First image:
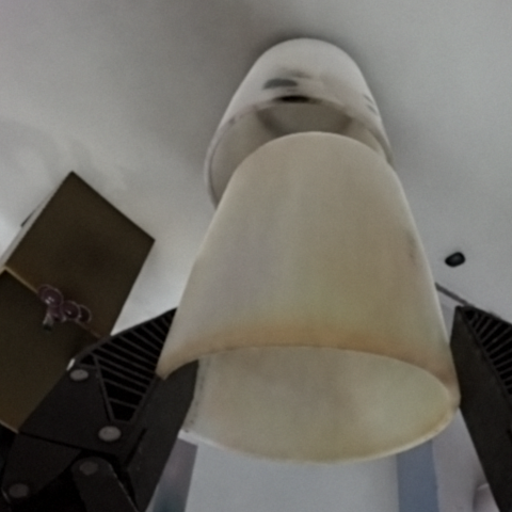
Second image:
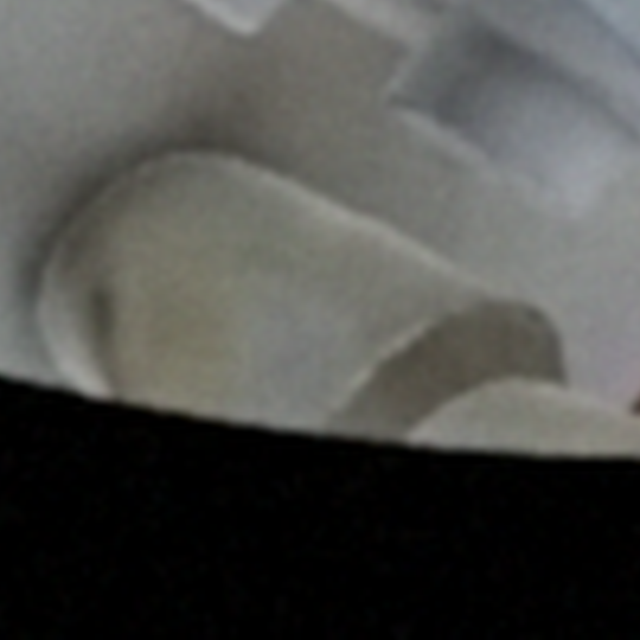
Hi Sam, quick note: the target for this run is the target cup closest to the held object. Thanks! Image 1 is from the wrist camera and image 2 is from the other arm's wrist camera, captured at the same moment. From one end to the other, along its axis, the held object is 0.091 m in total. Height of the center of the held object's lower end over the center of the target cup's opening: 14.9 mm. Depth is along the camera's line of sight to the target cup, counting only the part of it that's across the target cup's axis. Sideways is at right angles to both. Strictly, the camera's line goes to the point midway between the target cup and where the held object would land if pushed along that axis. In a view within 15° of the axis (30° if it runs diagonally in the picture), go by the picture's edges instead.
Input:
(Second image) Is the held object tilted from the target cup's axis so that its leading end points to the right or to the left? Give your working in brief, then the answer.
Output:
Leading end at (460, 503)
10 mm back along its center line: (496, 522)
If it were straight, that would be at (495, 524)
The difference has a component of 2.0 px to the right
At about 4.46 px/mm, that's 2.0 / 4.46 = 0.4 mm
Its tail end leans asin(0.4 / 10) = 2° that way, so its leading end points to the left
So: Left
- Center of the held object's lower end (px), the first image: (315, 200)
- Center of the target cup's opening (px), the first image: (299, 184)
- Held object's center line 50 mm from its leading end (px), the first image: (310, 302)
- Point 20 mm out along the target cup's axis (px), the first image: (297, 215)
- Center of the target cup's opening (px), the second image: (435, 451)
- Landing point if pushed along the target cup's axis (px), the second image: (409, 471)
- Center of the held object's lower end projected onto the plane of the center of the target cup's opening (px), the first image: (315, 177)

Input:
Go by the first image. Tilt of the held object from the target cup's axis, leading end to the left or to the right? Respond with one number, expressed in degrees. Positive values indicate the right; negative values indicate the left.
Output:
0

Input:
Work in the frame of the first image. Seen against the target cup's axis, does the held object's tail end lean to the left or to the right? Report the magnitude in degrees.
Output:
0 deg
